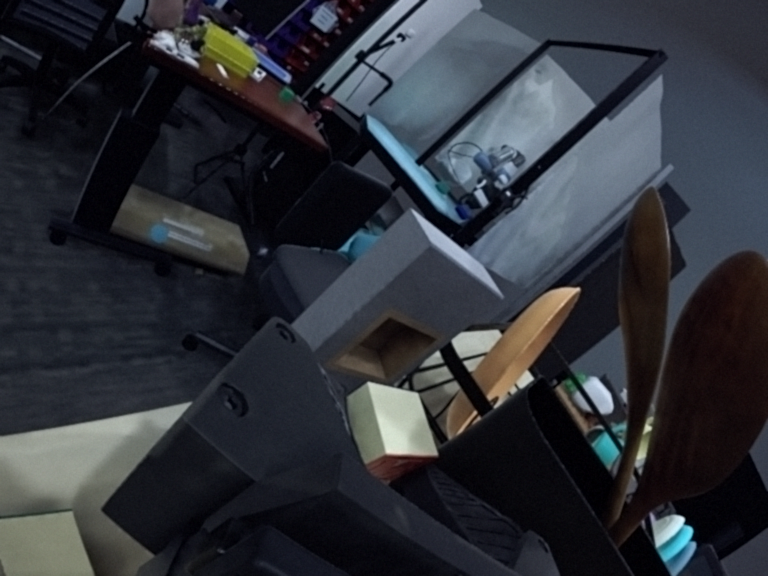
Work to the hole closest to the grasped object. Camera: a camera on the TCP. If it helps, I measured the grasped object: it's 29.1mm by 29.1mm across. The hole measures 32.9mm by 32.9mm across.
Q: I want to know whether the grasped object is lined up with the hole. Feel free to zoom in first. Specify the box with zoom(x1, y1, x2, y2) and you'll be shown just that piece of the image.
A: zoom(240, 200, 550, 510)
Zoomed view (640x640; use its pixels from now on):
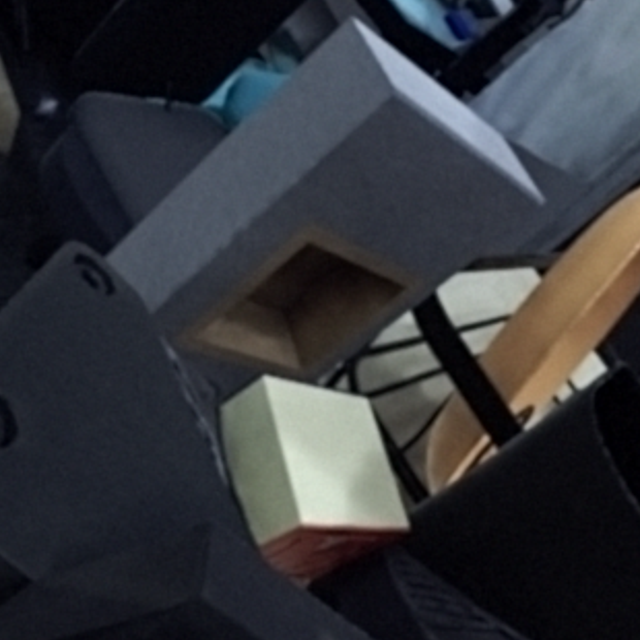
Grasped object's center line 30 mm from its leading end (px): (305, 558)
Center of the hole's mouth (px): (304, 312)
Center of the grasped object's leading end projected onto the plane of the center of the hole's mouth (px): (245, 346)
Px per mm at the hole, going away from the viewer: 2.6
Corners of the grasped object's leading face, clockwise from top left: (167, 439), (262, 371), (367, 394), (272, 455)
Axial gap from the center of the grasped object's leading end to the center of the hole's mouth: 17.7 mm
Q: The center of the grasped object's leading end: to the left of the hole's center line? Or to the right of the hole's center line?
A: Left
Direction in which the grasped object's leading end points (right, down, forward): [-0.24, -0.73, 0.64]
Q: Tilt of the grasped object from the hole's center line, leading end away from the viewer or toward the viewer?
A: Toward
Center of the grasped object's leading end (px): (268, 418)
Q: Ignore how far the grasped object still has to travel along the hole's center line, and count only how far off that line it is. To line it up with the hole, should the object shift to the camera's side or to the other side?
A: the camera's side
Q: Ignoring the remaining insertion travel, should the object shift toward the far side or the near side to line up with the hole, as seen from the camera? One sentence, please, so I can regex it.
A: It should shift toward the near side.
